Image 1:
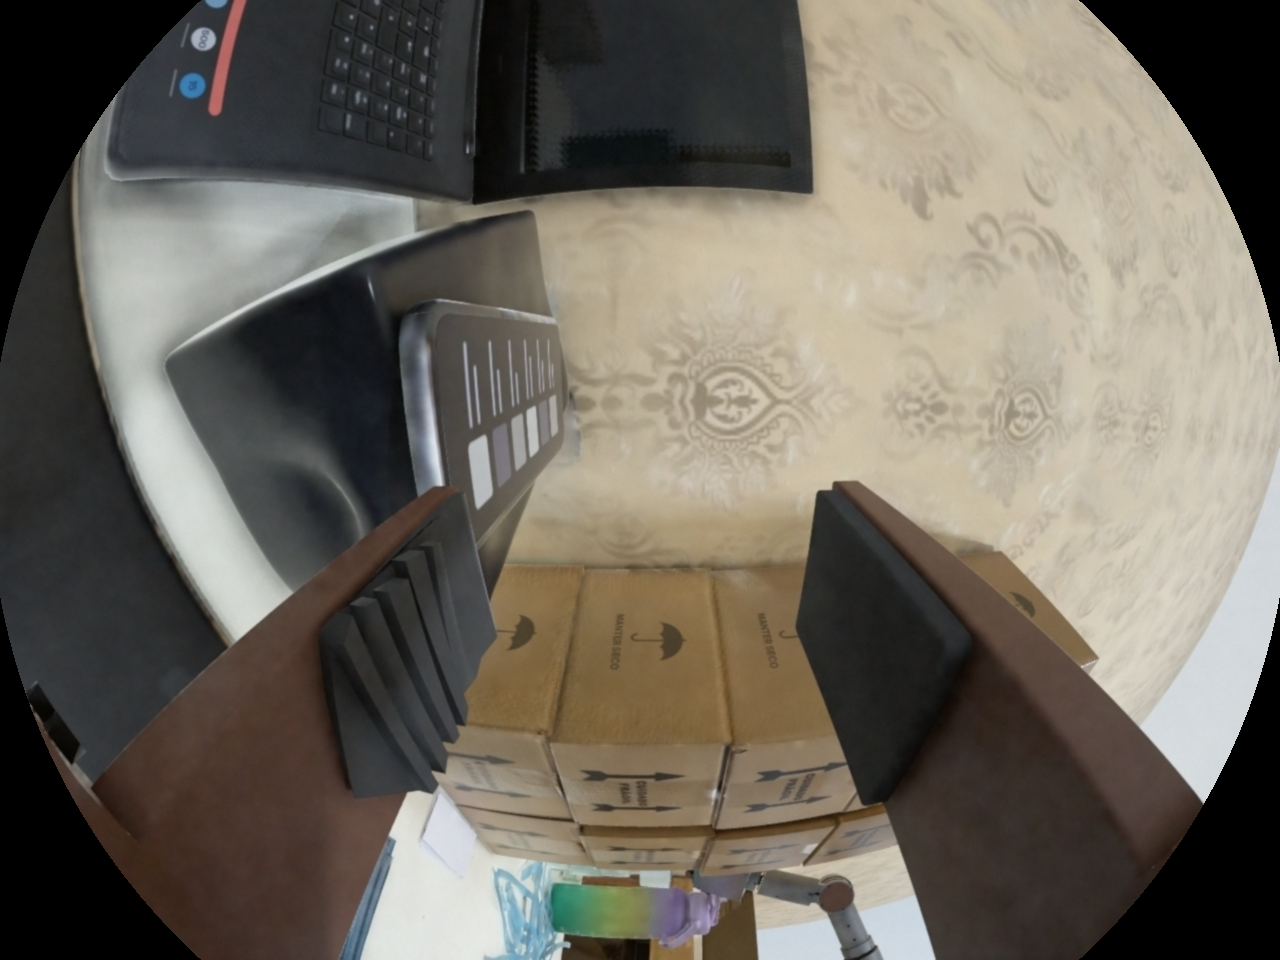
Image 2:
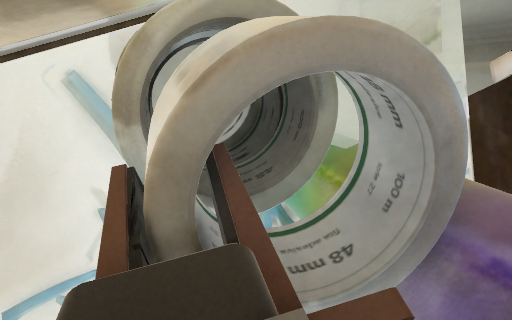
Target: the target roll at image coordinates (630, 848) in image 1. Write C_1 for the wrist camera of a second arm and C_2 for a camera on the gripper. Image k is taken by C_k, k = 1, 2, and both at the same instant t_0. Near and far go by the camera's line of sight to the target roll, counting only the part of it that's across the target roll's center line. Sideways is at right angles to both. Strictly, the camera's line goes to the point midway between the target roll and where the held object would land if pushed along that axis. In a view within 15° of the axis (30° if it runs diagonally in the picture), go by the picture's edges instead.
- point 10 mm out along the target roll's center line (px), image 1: (636, 848)
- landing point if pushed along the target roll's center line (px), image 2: (262, 138)
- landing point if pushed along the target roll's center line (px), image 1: (630, 857)

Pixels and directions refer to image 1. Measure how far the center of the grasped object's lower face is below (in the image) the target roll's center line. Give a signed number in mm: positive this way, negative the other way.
17.5

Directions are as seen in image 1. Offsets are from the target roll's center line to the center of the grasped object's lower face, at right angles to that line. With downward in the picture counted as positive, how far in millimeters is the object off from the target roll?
+17.5 mm
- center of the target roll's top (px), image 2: (235, 114)
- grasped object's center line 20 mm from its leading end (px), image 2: (293, 168)
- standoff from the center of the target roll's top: 22.7 mm

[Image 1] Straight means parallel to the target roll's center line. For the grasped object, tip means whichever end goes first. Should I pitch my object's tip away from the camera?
No.

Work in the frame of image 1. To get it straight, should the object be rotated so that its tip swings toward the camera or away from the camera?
Toward the camera
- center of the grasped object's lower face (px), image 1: (644, 858)
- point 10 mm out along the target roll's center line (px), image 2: (239, 117)
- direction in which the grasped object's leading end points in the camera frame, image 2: [-0.25, -0.37, 0.89]

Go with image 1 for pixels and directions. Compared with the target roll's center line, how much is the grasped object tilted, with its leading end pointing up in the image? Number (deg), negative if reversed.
5
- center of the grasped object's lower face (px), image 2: (276, 149)
